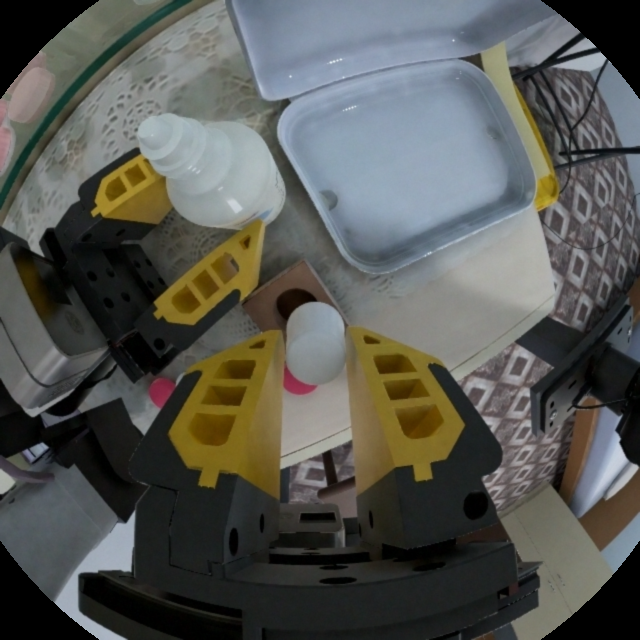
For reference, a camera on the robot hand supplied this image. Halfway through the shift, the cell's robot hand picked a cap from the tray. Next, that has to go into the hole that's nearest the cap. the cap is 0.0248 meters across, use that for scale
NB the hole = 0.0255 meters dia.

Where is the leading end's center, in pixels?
[315, 329]
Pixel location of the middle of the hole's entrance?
[296, 311]
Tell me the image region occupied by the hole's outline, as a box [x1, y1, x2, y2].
[272, 288, 319, 333]
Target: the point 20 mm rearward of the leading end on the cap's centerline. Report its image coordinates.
[315, 347]
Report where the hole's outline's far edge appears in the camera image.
[295, 333]
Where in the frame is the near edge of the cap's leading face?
[316, 301]
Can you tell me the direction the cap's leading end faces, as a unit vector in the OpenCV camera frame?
[-0.02, -0.29, 0.96]
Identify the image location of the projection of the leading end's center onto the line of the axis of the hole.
[293, 331]
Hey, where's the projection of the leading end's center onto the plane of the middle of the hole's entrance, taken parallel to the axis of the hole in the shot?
[313, 310]
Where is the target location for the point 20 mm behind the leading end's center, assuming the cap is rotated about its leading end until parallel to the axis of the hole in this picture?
[317, 348]
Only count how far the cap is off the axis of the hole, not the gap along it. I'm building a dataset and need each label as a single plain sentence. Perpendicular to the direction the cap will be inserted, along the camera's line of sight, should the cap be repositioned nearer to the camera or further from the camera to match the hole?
It should be repositioned further from the camera.
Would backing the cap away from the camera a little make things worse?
No
